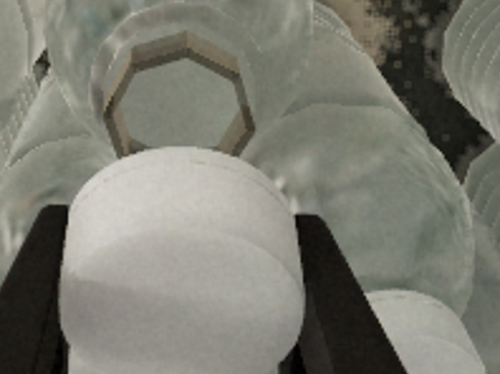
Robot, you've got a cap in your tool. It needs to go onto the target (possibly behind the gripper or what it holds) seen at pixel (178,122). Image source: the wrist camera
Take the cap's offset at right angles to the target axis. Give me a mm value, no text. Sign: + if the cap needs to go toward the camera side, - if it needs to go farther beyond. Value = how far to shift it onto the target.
5
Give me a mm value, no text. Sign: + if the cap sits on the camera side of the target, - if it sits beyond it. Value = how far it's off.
-5
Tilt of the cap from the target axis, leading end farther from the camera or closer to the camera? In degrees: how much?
14° closer
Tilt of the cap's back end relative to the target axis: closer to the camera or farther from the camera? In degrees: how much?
14° farther
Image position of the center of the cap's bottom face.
(179, 236)
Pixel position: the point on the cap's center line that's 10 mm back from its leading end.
(179, 294)
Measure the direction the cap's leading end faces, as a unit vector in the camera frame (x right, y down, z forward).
[0.06, -0.62, 0.78]
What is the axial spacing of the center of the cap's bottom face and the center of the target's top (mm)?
27
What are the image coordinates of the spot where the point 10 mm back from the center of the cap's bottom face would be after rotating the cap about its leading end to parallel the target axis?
(179, 277)
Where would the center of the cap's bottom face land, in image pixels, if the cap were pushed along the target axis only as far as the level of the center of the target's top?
(178, 154)
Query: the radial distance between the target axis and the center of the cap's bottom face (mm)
5
